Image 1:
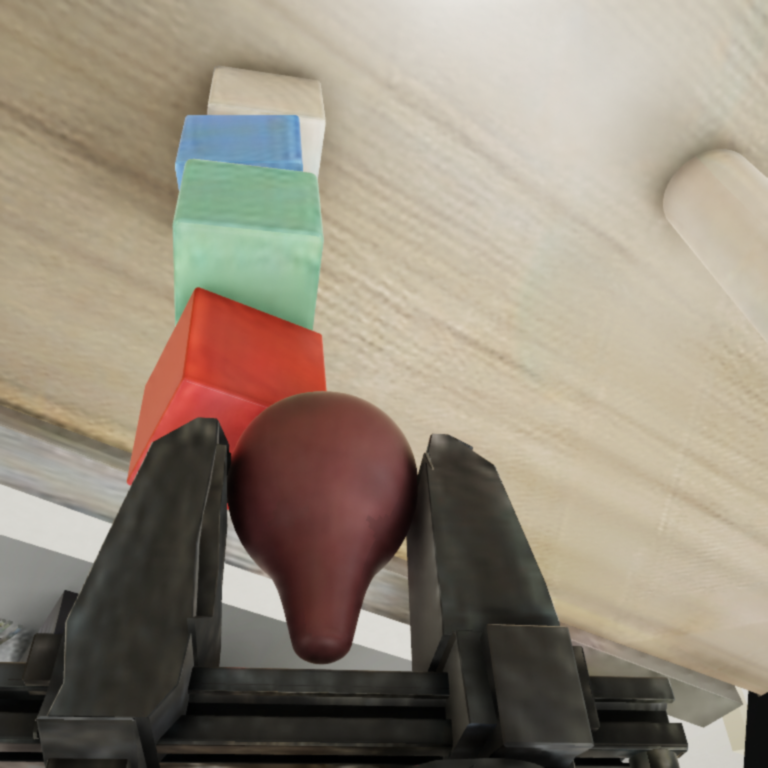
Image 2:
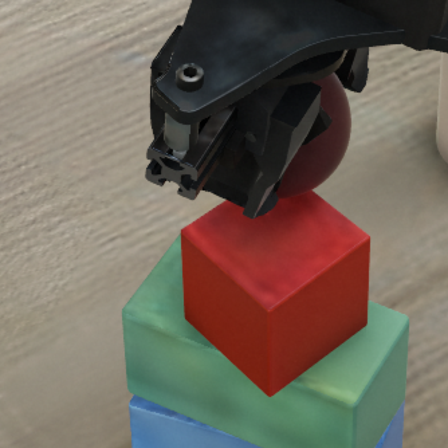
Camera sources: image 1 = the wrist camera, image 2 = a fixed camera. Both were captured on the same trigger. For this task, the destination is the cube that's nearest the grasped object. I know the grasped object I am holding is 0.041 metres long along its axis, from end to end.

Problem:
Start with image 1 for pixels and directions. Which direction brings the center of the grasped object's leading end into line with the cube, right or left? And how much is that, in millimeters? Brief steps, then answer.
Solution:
Leading end at (323, 448), cube at (227, 455)
Gap along the axis ≈ 6.1 mm
Pushed straight on, it lands at (321, 425)
Its miss has a component of 94.2 px right
Scale that way ≈ 5.39 px/mm
Offset = 94.2 / 5.39 = 17.5 mm
=> Left, 17.5 mm
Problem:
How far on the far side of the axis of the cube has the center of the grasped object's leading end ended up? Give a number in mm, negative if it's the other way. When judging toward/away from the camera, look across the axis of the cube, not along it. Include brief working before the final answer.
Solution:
Image 1: leading end at (323, 448), cube at (227, 455)
Image 2: leading end at (274, 148), cube at (273, 234)
Let g be the gap along the axis, d the offset away from image 1's camera, and s the offset to the right in image 1
s ≈ 17.5 mm
In image 1 it looks -2.0 mm out along the axis: 0.7 g + 0.71 d - 0.06 s = -2.0
In image 2 it looks 18.3 mm out along the axis: 0.66 g - 0.31 d + 0.69 s = 18.3
Solving: g = 6.0 mm, d = -7.3 mm
=> -7.3
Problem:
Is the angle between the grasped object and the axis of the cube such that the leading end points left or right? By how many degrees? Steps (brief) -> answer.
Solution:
Leading end at (323, 448)
30 mm back along its center line: (322, 590)
If it were straight, that would be at (333, 588)
The difference has a component of 10.9 px left
At about 6.64 px/mm, that's 10.9 / 6.64 = 1.6 mm
Its rear end leans asin(1.6 / 30) = 3° that way, so its leading end points right
=> Right, 3°
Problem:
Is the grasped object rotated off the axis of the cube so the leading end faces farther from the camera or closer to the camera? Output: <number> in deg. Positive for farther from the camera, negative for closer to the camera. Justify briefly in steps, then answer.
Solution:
Leading end at (323, 448)
30 mm back along its center line: (322, 590)
If it were straight, that would be at (333, 588)
The difference has a component of 2.5 px farther from the camera
At about 4.03 px/mm, that's 2.5 / 4.03 = 0.6 mm
Its rear end leans asin(0.6 / 30) = 1° that way, so its leading end points closer to the camera
=> -1
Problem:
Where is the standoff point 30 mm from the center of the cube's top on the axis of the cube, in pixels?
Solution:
(219, 588)
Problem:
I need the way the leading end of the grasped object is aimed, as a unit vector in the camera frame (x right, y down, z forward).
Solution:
[-0.05, -0.65, 0.76]
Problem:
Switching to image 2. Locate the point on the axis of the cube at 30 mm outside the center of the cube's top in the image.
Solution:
(273, 137)
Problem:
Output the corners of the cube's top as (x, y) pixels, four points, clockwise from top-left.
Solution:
(174, 232), (278, 161), (374, 236), (268, 311)
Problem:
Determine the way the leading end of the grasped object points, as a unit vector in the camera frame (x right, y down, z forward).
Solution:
[0.02, 0.61, 0.79]
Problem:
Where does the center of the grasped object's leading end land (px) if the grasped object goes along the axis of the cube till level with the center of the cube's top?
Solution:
(274, 168)
